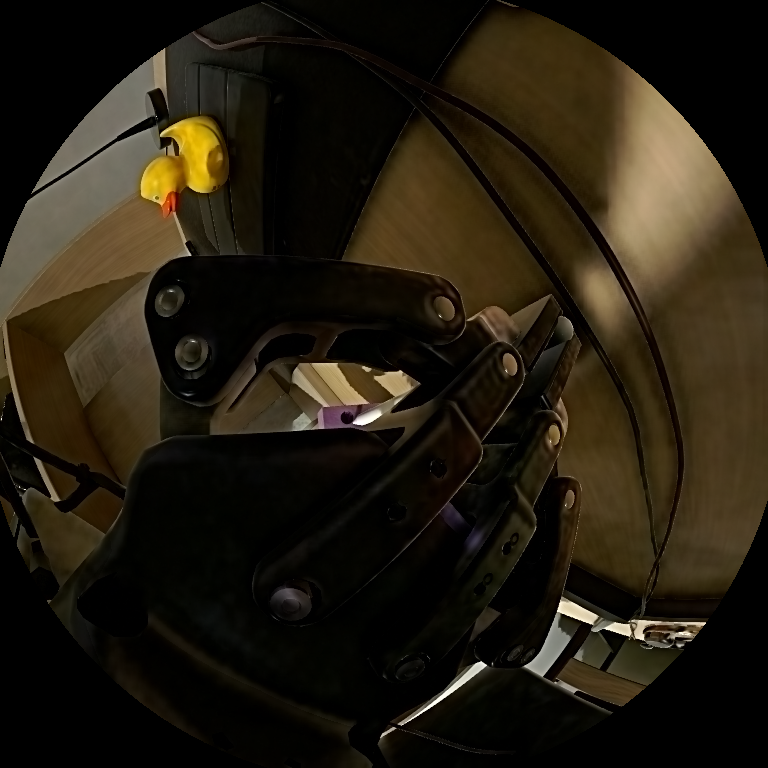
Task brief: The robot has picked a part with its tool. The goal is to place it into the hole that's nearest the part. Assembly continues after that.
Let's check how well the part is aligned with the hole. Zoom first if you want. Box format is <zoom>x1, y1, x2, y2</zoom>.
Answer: <zoom>300, 380, 400, 480</zoom>
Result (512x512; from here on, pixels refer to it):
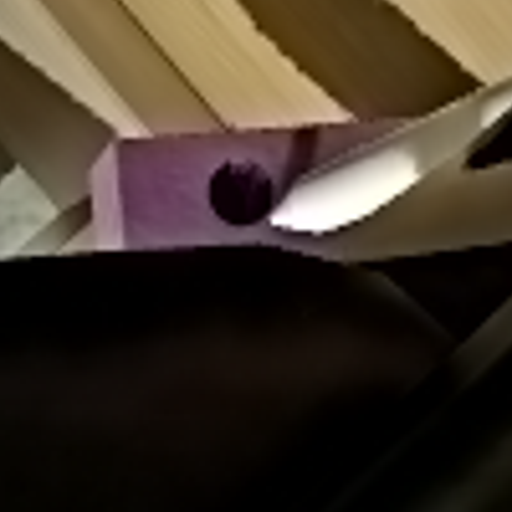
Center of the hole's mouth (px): (241, 193)
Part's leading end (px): (273, 219)
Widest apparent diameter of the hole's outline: 67 px
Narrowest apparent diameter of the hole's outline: 65 px
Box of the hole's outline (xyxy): [208, 159, 274, 226]
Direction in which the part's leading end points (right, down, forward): [-0.47, 0.28, 0.84]
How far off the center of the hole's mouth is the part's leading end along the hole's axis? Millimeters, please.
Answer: Unclear when looking along the axis: probably 0 to 11 mm. A look from the side would help.
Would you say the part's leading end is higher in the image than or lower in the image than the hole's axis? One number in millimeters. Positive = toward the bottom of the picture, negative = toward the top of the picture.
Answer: 4.3
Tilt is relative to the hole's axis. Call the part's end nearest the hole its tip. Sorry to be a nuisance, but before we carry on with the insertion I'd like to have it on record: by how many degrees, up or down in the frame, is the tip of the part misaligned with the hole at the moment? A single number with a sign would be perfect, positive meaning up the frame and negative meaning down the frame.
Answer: -4°
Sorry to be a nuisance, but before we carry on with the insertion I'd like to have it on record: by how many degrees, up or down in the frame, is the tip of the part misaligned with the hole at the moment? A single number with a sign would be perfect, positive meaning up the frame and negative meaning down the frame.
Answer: -4°
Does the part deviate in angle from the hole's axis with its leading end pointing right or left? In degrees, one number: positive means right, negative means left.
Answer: -9
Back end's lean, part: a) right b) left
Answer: a
